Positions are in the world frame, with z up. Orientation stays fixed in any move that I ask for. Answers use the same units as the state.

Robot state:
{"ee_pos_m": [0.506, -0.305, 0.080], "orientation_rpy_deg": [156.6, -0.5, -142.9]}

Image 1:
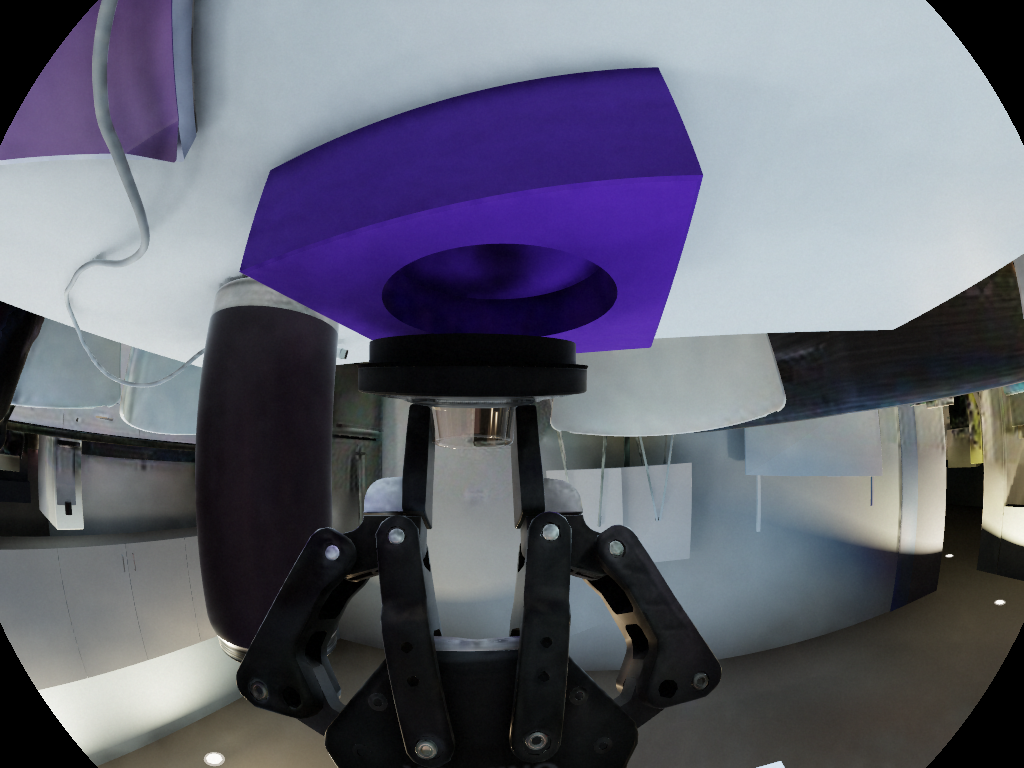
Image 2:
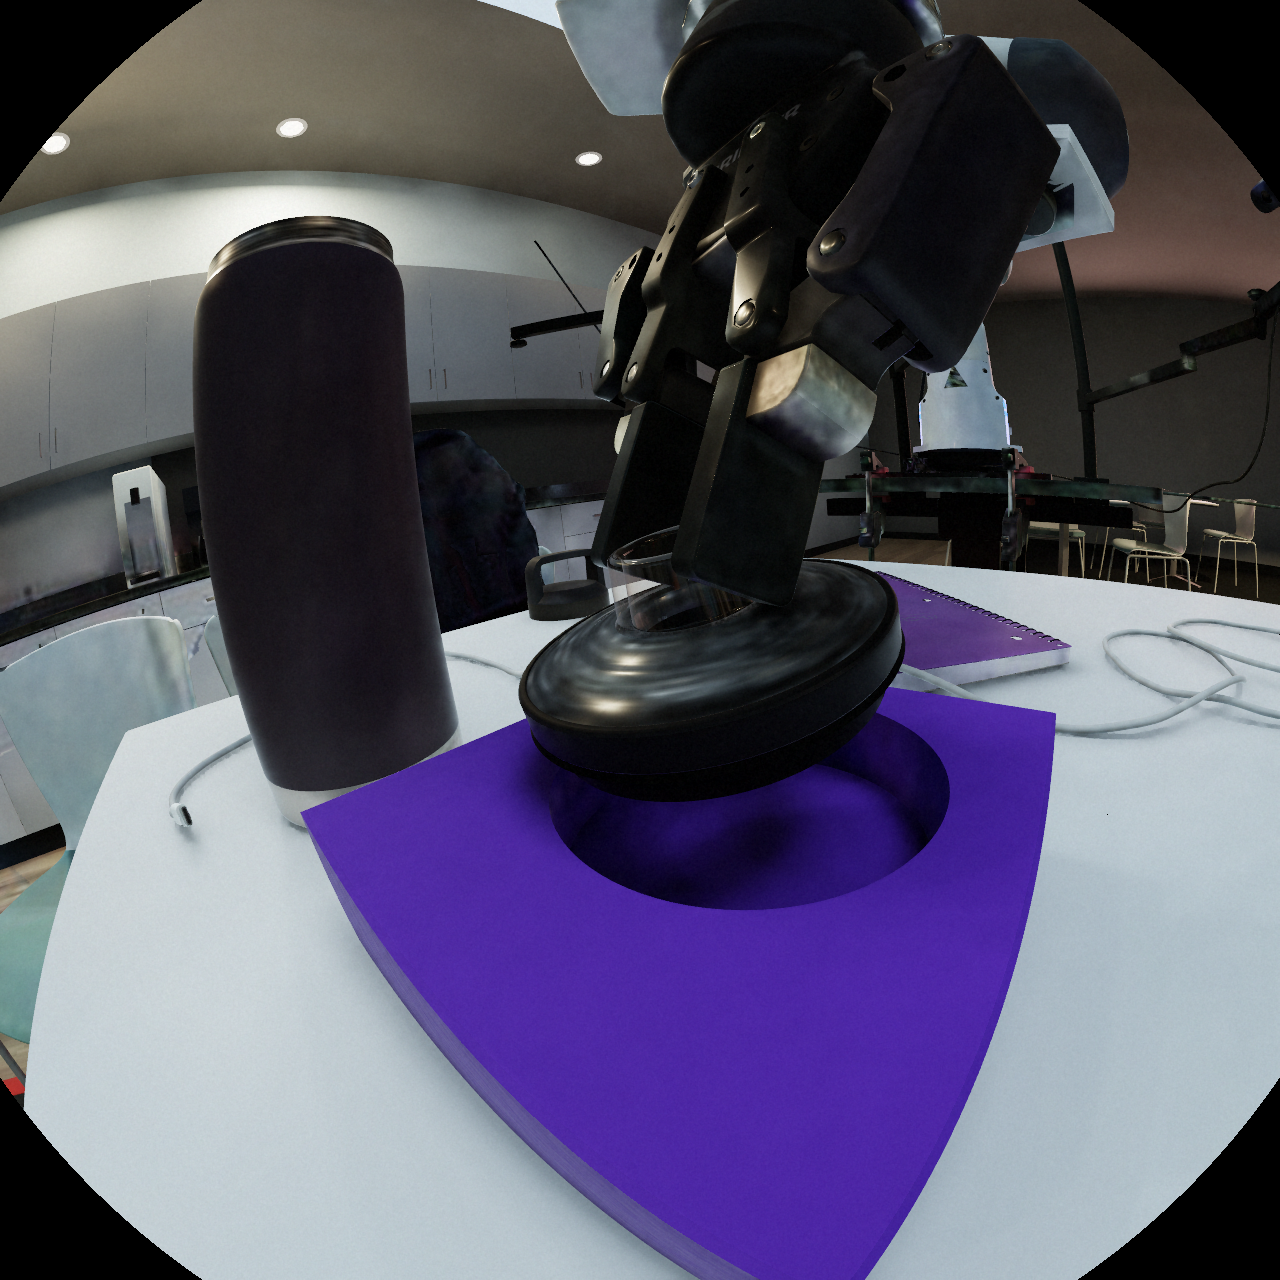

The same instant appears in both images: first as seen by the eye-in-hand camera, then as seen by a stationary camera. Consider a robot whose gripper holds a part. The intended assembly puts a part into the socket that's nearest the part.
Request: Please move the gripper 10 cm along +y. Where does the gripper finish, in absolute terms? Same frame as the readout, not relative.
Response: [0.506, -0.205, 0.080]

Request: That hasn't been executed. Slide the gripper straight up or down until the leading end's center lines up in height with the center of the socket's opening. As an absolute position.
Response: [0.506, -0.305, 0.065]
